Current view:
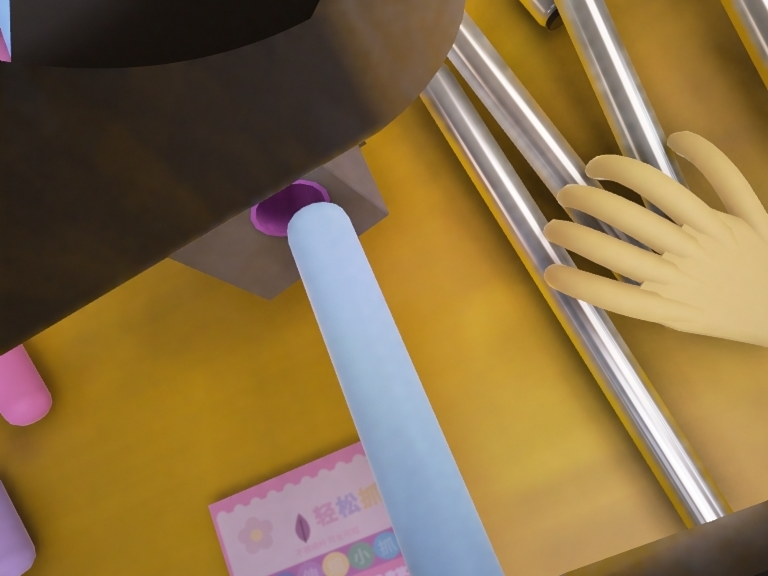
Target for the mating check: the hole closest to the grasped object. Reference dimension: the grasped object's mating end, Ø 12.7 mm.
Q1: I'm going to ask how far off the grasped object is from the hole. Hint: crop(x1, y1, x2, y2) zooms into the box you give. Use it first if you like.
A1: crop(140, 140, 460, 460)
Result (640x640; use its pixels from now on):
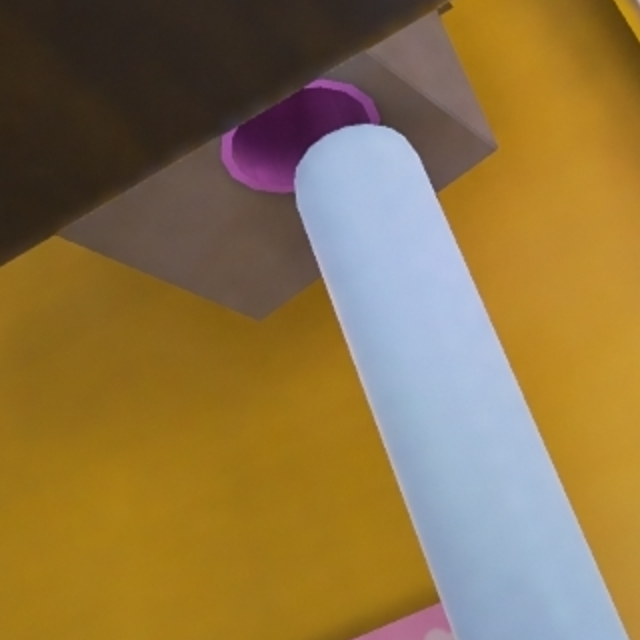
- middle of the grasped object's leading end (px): (349, 159)
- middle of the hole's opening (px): (301, 138)
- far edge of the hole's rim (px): (317, 181)
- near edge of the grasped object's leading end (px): (338, 123)
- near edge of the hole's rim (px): (283, 92)
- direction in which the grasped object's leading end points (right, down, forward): [-0.36, -0.81, 0.46]
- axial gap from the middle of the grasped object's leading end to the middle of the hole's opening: 4 mm
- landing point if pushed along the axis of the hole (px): (338, 127)
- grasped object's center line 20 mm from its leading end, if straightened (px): (410, 324)

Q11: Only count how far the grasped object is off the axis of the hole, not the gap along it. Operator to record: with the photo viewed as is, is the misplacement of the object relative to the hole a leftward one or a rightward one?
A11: Rightward

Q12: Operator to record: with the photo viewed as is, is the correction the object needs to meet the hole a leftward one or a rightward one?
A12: Leftward

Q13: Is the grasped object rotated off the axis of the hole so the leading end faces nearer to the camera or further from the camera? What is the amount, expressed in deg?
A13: 3 degrees nearer

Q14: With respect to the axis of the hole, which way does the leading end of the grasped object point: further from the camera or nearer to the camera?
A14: nearer

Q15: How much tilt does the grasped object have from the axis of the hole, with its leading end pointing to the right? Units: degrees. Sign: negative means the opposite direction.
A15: -1
